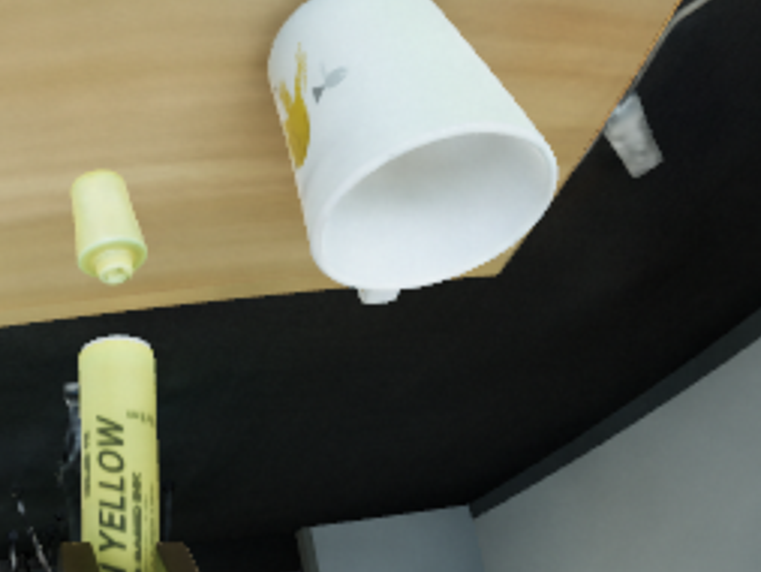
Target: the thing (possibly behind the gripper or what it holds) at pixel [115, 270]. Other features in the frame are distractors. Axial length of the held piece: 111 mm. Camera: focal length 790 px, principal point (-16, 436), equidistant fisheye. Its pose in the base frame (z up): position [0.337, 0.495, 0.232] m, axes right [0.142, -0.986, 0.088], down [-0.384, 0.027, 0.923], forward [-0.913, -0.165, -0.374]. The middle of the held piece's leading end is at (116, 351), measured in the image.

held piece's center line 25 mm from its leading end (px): (119, 447)
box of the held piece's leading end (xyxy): [79, 334, 153, 367]
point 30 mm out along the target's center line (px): (135, 373)
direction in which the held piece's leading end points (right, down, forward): [0.03, -0.94, 0.34]
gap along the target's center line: 23.4 mm
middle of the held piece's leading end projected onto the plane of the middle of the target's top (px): (101, 272)
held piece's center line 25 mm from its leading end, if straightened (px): (132, 446)
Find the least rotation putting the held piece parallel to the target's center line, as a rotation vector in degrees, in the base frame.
[6, 3, 0]
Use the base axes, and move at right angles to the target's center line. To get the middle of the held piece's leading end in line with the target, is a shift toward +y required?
no
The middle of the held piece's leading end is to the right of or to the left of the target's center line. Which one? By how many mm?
3.6 mm left
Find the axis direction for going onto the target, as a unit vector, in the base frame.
[0.00, 0.00, -1.00]
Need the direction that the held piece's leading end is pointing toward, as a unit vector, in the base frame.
[0.05, -0.11, -0.99]
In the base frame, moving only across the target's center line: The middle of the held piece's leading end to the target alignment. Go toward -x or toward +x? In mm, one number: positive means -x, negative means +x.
-1.2
